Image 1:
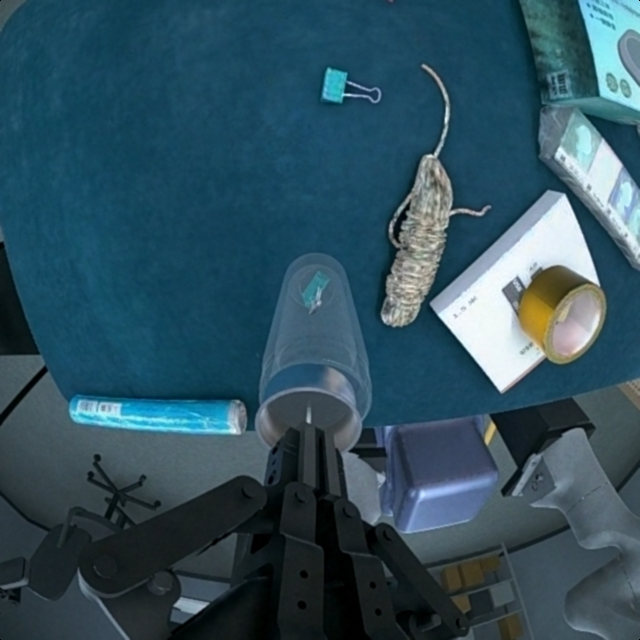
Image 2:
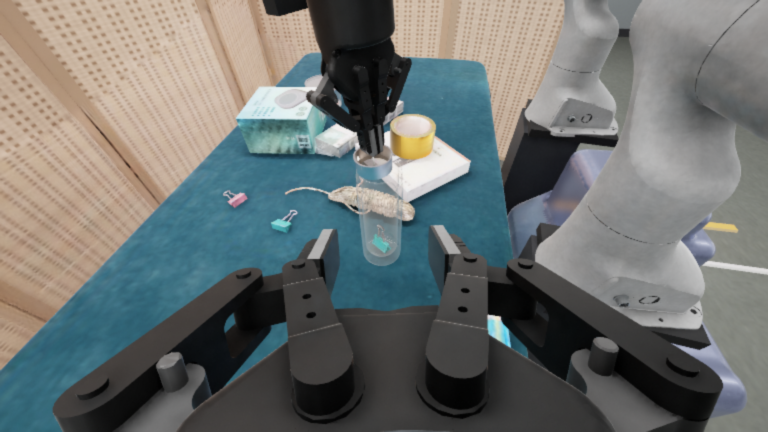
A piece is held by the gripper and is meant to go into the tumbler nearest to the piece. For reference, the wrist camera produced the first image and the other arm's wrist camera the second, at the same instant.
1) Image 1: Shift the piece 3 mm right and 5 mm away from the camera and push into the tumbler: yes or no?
No. Swing the piece's rear end 3° away from the camera, pivoting on its leading end. Then make that move, and push it straight in.
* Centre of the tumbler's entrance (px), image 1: (315, 404)
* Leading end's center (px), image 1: (309, 400)
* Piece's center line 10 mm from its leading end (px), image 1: (308, 413)
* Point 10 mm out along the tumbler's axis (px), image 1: (315, 417)
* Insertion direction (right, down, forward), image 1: [-0.01, -0.46, 0.89]
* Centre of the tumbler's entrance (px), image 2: (379, 168)
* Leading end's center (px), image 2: (374, 168)
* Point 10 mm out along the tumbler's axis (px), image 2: (378, 162)
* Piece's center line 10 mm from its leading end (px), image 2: (373, 162)
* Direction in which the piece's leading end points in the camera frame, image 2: [0.07, 0.68, 0.73]
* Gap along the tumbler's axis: 3 mm
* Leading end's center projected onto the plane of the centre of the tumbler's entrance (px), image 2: (374, 169)
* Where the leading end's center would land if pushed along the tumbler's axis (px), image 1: (309, 397)
